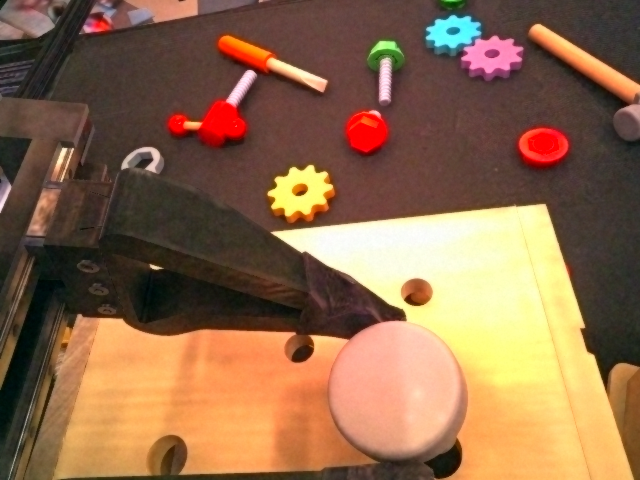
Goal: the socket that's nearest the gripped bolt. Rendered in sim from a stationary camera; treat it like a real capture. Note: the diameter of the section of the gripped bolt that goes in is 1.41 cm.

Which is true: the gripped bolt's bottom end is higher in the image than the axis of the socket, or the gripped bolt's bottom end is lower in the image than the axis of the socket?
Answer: Higher
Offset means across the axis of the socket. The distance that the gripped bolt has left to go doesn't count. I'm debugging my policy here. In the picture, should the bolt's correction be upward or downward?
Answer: Downward
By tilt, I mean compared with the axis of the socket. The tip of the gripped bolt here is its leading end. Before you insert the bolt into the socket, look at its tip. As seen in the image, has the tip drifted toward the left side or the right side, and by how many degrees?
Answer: The right side, 11 degrees
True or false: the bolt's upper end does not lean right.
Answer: true
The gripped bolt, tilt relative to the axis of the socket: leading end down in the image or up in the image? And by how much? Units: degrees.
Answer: Up, 1°
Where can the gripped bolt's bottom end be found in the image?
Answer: [435, 432]
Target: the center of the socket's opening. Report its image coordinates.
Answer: [436, 451]
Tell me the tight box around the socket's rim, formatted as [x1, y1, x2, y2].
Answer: [410, 425, 462, 478]
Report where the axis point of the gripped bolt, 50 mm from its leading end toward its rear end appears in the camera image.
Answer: [395, 389]
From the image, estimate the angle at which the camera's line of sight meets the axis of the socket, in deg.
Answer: 12°
